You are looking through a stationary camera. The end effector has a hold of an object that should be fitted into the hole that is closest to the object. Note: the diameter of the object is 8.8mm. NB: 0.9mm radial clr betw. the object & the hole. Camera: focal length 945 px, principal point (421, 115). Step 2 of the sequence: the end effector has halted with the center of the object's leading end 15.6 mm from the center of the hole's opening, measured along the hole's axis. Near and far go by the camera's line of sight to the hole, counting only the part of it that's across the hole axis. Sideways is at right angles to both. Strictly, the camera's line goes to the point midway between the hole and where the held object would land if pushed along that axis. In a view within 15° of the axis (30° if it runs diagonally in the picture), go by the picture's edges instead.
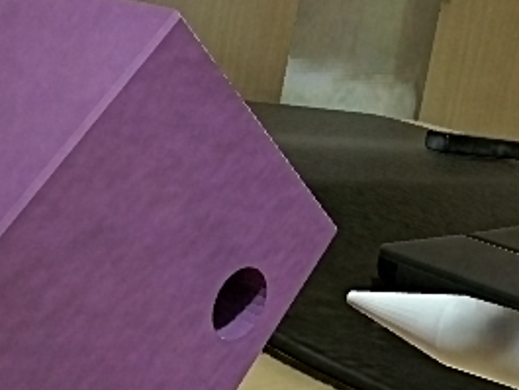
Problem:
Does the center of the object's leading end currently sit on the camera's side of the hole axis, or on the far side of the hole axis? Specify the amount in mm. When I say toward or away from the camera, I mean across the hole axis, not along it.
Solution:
1.5 mm to the far side
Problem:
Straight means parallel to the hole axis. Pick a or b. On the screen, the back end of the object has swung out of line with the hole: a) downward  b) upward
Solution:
b
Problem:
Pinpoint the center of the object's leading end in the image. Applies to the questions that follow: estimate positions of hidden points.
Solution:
(348, 296)
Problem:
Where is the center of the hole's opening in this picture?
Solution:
(240, 303)
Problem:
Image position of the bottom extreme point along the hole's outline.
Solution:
(224, 339)
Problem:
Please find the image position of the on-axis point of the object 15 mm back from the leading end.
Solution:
(442, 325)
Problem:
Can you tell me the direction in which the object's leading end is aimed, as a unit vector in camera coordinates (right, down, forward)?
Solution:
[-0.83, -0.14, 0.54]
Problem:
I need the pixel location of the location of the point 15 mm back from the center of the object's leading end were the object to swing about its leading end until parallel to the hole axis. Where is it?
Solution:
(440, 333)
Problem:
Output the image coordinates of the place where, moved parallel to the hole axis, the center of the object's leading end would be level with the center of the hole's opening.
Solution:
(265, 263)
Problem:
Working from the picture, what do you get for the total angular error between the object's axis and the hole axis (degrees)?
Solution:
4
